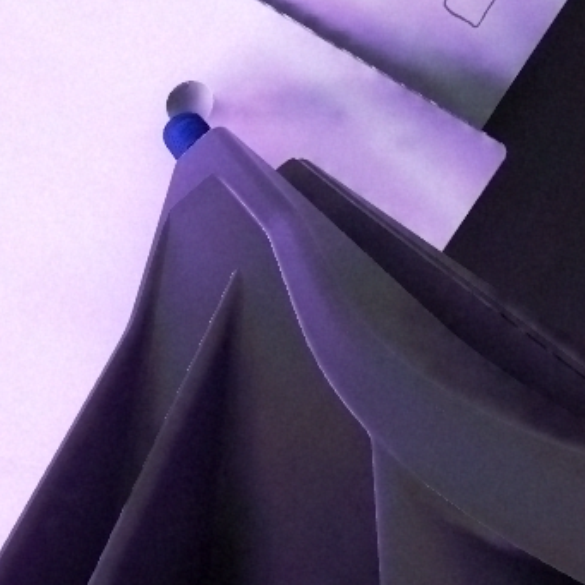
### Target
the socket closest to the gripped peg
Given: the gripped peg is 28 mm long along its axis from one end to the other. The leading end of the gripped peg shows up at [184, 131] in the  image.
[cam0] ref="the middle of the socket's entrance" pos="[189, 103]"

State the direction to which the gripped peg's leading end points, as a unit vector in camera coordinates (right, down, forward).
[-0.35, -0.37, 0.86]
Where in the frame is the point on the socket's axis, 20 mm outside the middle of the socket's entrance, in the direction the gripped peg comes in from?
[226, 147]
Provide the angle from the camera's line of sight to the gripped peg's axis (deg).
30°
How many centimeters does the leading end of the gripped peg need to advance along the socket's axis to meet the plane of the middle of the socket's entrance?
1.11 cm
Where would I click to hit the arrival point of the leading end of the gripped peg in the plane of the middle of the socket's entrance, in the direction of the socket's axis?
[166, 108]
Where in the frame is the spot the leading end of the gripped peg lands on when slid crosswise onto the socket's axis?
[209, 126]
